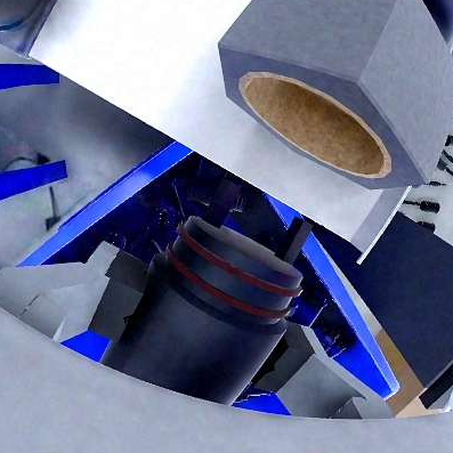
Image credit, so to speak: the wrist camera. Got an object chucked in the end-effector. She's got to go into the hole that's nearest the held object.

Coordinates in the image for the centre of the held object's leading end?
(269, 202)
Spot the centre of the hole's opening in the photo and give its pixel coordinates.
(311, 130)
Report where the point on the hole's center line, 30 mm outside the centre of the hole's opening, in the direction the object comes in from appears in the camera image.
(246, 233)
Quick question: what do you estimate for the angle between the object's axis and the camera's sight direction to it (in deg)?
87.1
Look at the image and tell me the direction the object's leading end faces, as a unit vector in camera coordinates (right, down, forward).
[0.47, -0.88, 0.06]
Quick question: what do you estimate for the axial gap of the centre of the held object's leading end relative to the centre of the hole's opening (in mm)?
20.4
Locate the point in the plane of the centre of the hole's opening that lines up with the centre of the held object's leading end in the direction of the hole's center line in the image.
(308, 138)
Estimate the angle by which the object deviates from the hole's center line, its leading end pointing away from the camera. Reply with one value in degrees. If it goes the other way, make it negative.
+0.3
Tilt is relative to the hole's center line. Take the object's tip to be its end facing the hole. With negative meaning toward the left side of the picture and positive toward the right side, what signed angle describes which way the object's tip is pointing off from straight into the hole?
-5.5°
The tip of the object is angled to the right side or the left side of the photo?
It is angled to the left side.
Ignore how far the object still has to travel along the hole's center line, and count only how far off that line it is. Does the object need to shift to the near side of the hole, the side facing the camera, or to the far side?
near
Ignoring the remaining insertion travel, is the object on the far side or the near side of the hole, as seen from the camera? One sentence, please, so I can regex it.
It is on the far side.
